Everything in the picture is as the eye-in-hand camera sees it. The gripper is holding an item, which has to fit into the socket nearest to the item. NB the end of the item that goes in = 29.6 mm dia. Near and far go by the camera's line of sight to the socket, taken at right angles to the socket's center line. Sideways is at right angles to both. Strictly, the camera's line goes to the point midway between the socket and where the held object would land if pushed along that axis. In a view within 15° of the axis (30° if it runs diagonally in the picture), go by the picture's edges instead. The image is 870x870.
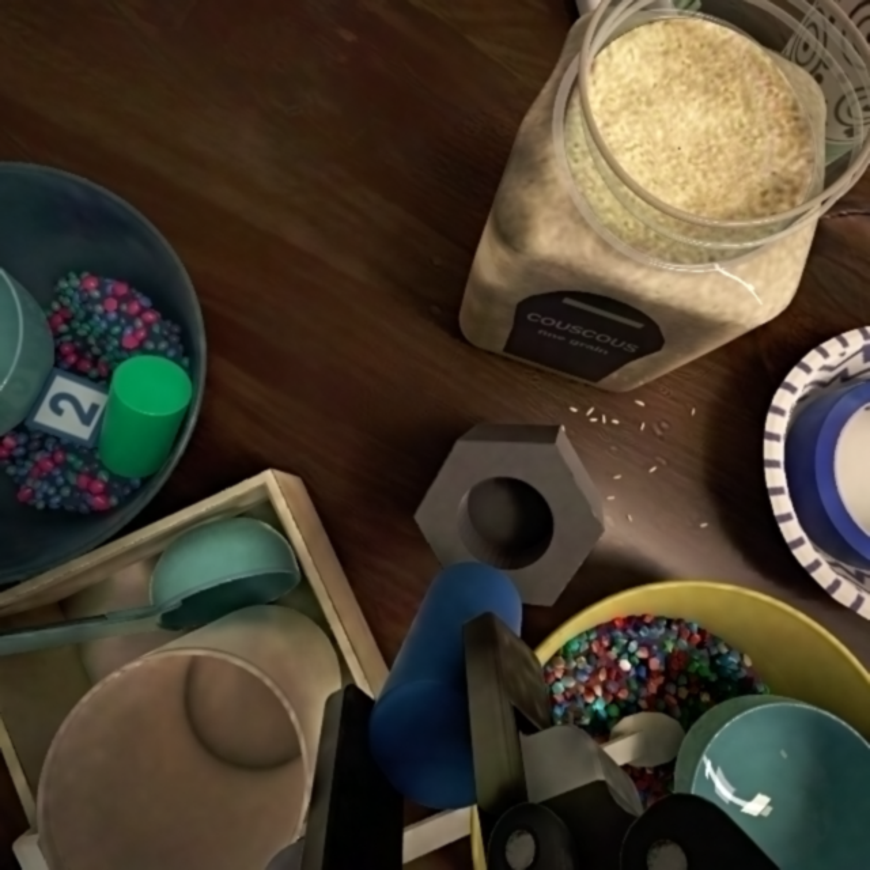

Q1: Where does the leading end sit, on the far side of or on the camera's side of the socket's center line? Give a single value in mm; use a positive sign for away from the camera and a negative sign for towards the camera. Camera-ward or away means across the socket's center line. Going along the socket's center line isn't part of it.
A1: 17.4
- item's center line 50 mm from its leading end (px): (443, 715)
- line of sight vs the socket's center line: 20.5 degrees
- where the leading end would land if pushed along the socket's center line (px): (489, 567)
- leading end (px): (473, 605)
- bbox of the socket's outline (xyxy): [456, 476, 553, 570]
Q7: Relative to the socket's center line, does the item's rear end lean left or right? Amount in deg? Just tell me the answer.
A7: right, 3.6 degrees
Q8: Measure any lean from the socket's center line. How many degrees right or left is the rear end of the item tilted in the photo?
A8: 3.6° right.
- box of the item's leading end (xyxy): [427, 560, 522, 649]
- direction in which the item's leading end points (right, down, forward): [0.20, -0.18, 0.96]
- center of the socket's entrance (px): (504, 524)
